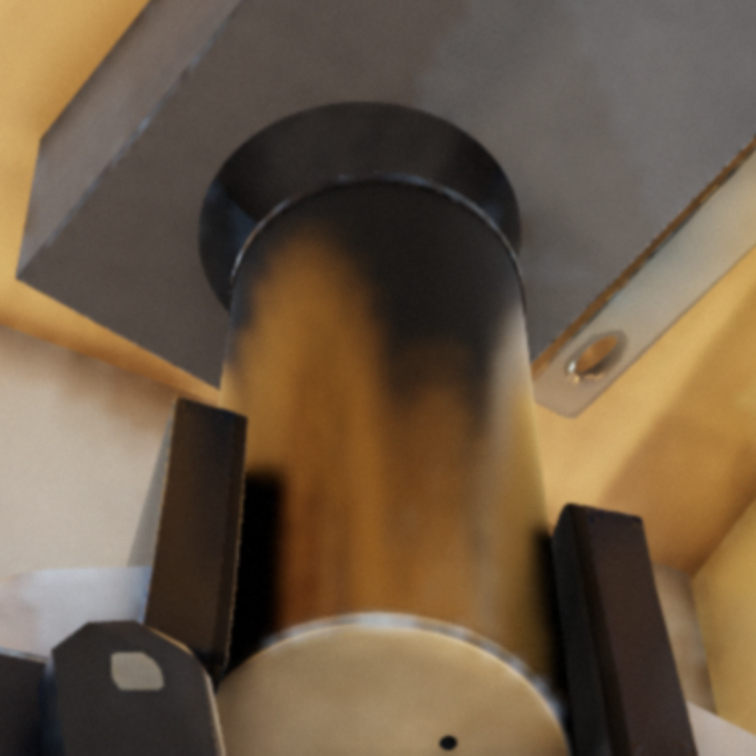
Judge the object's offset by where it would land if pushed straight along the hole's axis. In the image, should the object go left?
Yes
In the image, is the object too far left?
No
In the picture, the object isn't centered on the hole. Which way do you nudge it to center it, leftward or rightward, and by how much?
Leftward, 1.6 mm
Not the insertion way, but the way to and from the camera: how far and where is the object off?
3.0 mm too close to the camera
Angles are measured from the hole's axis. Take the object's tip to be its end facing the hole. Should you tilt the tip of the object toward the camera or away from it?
toward
